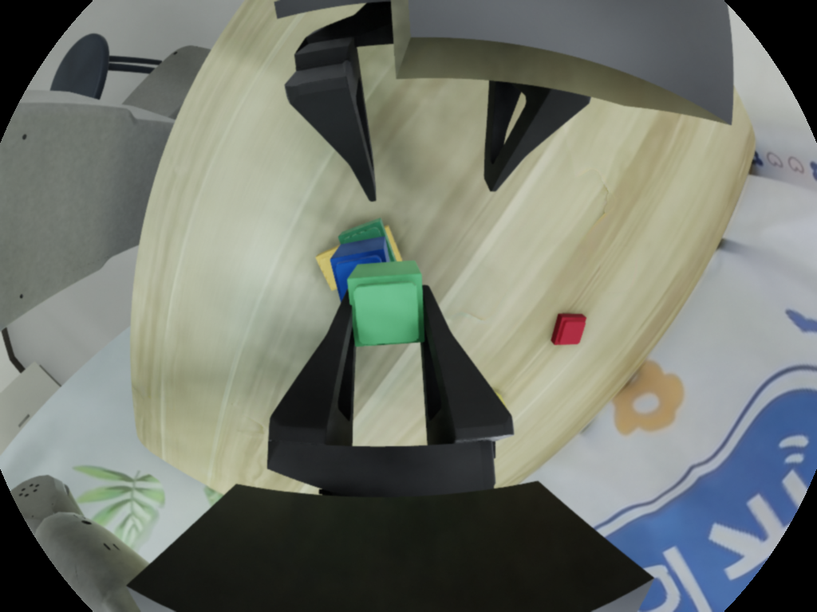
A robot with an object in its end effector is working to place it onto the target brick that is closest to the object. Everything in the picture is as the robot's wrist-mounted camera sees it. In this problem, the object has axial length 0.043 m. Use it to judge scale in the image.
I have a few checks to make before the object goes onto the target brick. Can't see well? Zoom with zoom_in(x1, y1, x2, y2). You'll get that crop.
zoom_in(290, 200, 460, 370)
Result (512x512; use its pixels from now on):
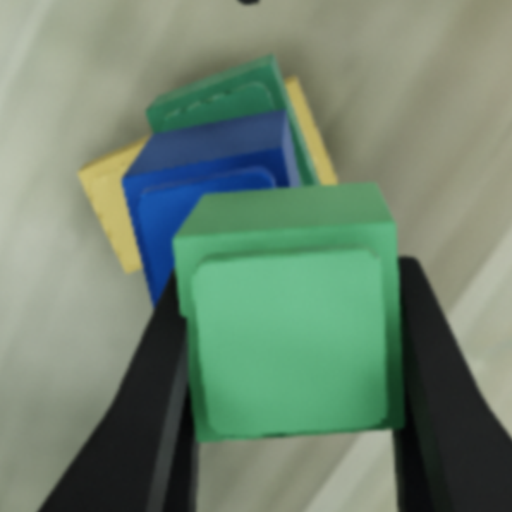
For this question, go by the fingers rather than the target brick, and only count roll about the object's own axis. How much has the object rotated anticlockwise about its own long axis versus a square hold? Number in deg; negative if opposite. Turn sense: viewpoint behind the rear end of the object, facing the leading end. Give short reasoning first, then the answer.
Across its leading end, its midline runs from [210, 278] to [380, 266]
Square in the fingers, that would run from [209, 271] to [380, 272]
So it's rolled about 4° anticlockwise
Final answer: +4
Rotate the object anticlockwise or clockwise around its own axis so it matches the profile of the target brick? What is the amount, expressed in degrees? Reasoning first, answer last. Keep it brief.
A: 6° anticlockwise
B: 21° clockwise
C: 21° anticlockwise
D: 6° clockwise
Across its leading end, its midline runs from [210, 278] to [380, 266]
Matched to the target brick, that would run from [211, 286] to [379, 257]
So it's rolled about 6° clockwise
Final answer: A
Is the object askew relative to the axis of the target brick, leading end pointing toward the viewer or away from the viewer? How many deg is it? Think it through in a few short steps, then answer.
If it were straight, the object would be seen about 21° from end-on
It's seen about 14° from end-on
Its rear end leans 21 - 14 = 7° toward the viewer, so its leading end points away from the viewer
Final answer: Away, 7°
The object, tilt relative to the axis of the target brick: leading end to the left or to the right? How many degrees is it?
Right, 1°
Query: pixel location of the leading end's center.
[295, 271]
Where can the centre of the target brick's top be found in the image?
[214, 249]
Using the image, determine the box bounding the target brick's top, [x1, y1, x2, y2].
[131, 169, 296, 323]
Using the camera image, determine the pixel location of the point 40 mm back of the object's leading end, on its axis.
[291, 340]
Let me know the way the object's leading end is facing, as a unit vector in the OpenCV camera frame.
[-0.05, -0.29, 0.95]
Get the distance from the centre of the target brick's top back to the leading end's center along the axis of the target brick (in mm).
4.6 mm
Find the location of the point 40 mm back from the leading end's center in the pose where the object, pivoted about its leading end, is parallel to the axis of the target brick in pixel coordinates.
[293, 373]
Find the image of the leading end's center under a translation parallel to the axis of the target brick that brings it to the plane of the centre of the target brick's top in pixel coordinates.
[295, 262]
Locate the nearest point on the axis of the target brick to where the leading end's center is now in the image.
[212, 257]
